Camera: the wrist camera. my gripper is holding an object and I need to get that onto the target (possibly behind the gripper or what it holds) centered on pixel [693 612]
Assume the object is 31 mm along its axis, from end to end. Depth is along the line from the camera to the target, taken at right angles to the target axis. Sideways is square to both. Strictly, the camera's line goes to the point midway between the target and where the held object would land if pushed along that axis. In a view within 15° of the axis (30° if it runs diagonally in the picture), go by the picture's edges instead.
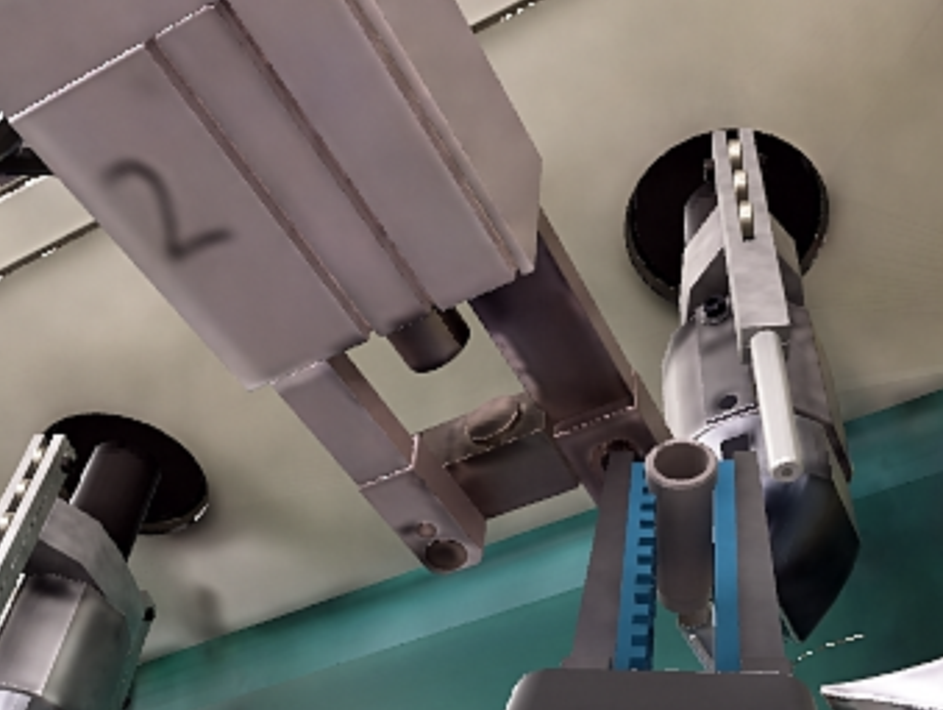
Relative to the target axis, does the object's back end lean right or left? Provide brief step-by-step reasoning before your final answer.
Leading end at [684, 593]
30 mm back along its center line: [681, 463]
If it were straight, that would be at [609, 475]
The difference has a component of 67.0 px right
At about 6.64 px/mm, that's 67.0 / 6.64 = 10.1 mm
Its back end leans asin(10.1 / 30) = 20° that way, so its leading end points left
Final answer: right
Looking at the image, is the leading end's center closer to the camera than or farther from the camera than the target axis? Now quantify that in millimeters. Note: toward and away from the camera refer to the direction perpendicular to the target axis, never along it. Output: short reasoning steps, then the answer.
Leading end at [684, 593], target at [693, 612]
Gap along the axis ≈ 4.6 mm
Pushed straight on, it lands at [694, 609]
Its miss has a component of 2.6 px farther from the camera
Scale that way ≈ 4.21 px/mm
Offset = 2.6 / 4.21 = 0.6 mm
Final answer: farther, 0.6 mm
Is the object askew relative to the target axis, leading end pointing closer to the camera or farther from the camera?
farther
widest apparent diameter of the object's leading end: 55 px
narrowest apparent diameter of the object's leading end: 42 px
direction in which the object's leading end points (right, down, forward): [0.08, 0.67, 0.74]
